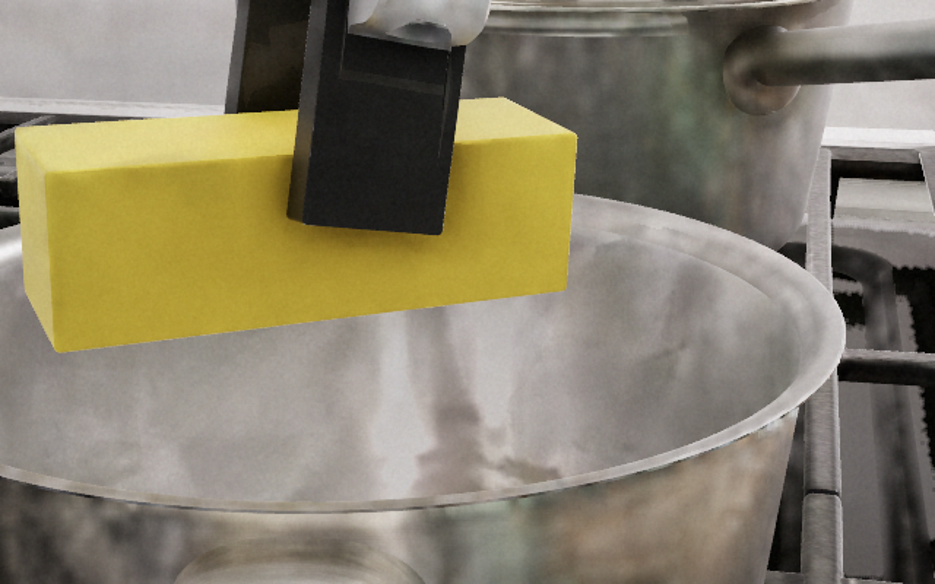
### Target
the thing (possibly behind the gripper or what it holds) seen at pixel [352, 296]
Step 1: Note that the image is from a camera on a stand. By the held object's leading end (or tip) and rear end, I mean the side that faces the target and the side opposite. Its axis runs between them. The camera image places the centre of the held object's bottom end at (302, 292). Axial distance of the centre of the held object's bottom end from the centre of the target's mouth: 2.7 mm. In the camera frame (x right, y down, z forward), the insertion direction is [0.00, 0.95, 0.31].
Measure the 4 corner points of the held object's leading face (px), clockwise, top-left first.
(23, 292), (497, 242), (568, 292), (55, 355)
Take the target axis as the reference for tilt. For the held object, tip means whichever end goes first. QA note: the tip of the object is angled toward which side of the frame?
Left
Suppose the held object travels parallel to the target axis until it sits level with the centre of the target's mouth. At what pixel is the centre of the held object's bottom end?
(302, 308)
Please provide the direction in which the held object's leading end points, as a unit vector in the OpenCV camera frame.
[-0.04, 0.94, 0.35]
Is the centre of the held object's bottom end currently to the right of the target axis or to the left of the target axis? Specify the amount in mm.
left, 7.9 mm
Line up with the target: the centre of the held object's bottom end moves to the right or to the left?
right
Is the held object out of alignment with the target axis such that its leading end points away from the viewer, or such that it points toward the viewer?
away
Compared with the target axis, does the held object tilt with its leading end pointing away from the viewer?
yes
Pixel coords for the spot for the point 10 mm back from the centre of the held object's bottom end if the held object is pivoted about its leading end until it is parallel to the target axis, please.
(300, 230)
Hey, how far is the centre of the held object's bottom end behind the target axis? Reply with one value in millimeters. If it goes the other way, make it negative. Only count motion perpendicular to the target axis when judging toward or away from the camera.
-5.5
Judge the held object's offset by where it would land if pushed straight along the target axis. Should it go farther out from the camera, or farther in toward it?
Farther out from the camera, 5.5 mm.
